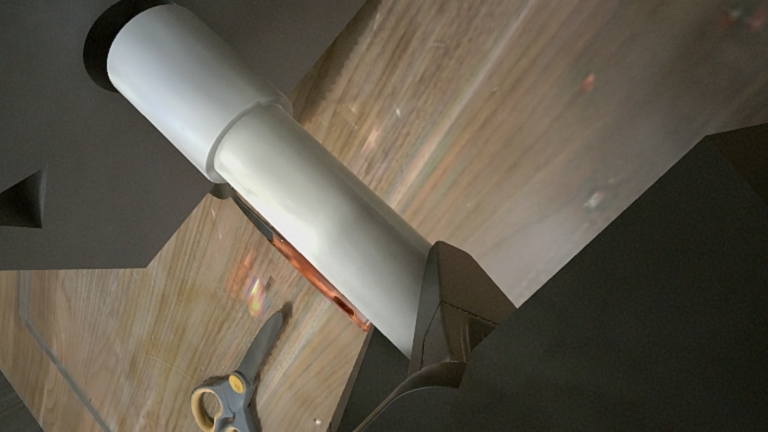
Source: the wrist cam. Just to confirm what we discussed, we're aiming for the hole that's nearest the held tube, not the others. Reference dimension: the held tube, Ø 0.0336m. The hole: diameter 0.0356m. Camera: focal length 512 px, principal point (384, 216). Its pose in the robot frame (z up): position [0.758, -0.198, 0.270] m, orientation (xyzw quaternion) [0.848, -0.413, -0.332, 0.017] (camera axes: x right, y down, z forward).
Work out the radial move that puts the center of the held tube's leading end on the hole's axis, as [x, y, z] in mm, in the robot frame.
[-2.0, 0.0, 1.6]
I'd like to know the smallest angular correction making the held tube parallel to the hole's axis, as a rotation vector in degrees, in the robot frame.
[-3, 0, 2]
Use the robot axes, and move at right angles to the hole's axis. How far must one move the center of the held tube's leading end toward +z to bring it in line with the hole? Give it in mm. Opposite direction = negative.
2
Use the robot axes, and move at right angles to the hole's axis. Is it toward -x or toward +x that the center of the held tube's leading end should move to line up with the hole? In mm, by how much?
2 mm -x
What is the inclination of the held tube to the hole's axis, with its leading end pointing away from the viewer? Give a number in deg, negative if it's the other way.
-4
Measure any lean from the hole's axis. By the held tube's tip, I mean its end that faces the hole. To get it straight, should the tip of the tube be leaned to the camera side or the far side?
Lean it 4° to the far side.
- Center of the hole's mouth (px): (139, 46)
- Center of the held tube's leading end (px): (157, 52)
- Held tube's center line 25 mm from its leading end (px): (209, 101)
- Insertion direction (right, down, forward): [-0.71, -0.66, 0.25]
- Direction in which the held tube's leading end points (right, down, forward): [-0.72, -0.66, 0.18]
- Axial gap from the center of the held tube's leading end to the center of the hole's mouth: 6 mm
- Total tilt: 4°
